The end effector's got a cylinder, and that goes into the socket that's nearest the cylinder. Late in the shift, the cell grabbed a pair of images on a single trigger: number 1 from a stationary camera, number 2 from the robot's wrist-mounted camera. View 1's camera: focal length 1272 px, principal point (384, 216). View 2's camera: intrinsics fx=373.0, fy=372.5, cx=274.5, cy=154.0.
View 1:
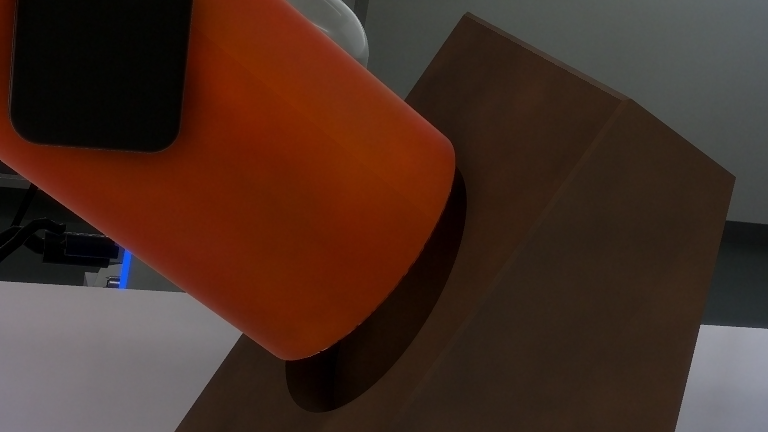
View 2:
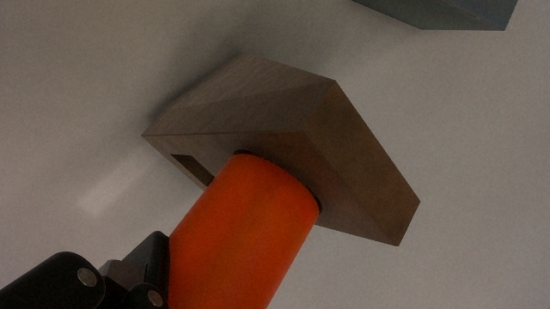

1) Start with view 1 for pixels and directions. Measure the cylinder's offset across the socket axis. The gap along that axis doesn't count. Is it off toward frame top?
Yes

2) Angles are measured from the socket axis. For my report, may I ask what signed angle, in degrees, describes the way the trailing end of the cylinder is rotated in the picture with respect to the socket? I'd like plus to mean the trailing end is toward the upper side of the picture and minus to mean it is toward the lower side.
+6°

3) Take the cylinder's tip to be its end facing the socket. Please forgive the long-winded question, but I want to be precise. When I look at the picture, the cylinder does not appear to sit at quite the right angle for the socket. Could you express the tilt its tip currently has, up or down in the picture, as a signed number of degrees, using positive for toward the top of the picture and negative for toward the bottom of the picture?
-6°

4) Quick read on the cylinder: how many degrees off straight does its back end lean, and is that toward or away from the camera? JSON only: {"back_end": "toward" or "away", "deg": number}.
{"back_end": "away", "deg": 2}

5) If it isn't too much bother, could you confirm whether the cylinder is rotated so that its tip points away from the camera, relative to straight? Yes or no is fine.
No

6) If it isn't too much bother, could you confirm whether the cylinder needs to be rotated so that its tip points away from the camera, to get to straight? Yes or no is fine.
Yes

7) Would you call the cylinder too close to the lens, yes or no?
No
